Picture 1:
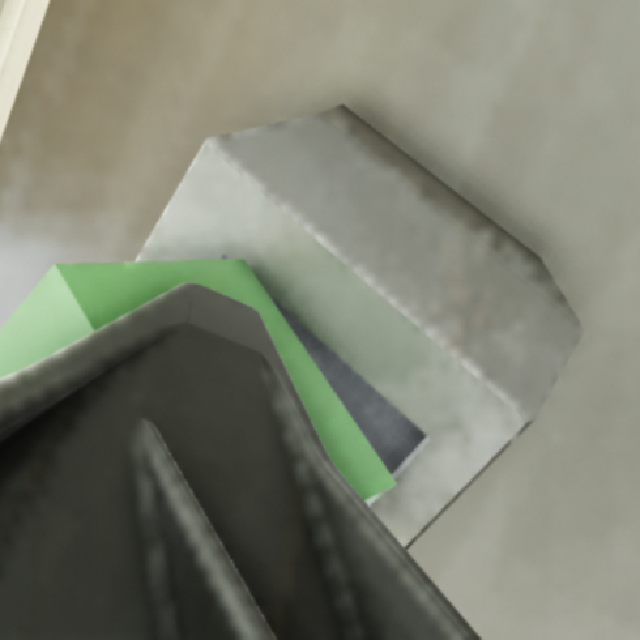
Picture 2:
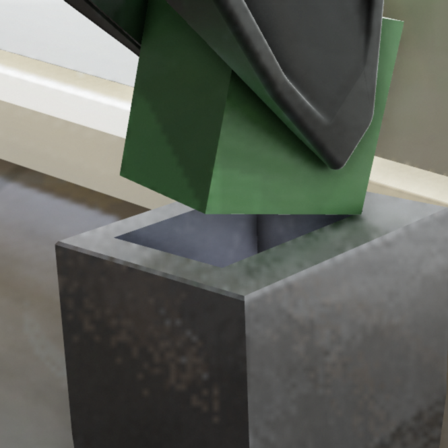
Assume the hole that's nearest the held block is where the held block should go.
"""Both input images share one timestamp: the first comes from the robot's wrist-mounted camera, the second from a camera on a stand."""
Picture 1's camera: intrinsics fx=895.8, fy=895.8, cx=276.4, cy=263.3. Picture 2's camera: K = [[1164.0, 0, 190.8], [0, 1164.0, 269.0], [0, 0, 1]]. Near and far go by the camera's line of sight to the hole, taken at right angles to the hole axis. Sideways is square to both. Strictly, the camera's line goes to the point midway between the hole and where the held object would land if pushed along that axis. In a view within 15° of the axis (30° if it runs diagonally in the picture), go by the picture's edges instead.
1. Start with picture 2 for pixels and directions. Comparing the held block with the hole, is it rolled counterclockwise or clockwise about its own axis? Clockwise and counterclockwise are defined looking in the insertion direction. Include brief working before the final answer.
Across its leading end, its midline runs from (160, 193) to (314, 196)
Matched to the hole, that would run from (170, 198) to (304, 192)
So it's rolled about 8° clockwise
Answer: Clockwise
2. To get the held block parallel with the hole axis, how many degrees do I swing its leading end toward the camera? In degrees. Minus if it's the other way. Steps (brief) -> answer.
If it were straight, the held block would be seen about 74° from end-on
It's seen about 79° from end-on
Its rear end leans 79 - 74 = 5° away from the camera, so its leading end points toward the camera
Answer: -5
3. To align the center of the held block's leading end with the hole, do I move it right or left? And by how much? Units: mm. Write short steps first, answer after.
Leading end at (241, 195), hole at (240, 224)
Gap along the axis ≈ 5.6 mm
Pushed straight in, it lands at (242, 224)
Its miss has a component of 2.1 px right
Scale that way ≈ 5.3 px/mm
Offset = 2.1 / 5.3 = 0.4 mm
Answer: 0.4 mm left
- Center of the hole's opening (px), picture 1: (276, 405)
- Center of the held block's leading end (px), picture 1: (258, 417)
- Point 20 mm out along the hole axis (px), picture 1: (205, 462)
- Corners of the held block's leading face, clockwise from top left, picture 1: (243, 258), (397, 483), (272, 578), (142, 362)
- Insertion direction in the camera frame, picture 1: [0.46, -0.24, 0.85]
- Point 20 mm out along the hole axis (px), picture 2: (237, 119)
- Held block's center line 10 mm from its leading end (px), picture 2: (252, 143)
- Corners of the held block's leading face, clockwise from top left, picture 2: (119, 175), (271, 179), (361, 214), (205, 214)
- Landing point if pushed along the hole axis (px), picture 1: (276, 403)
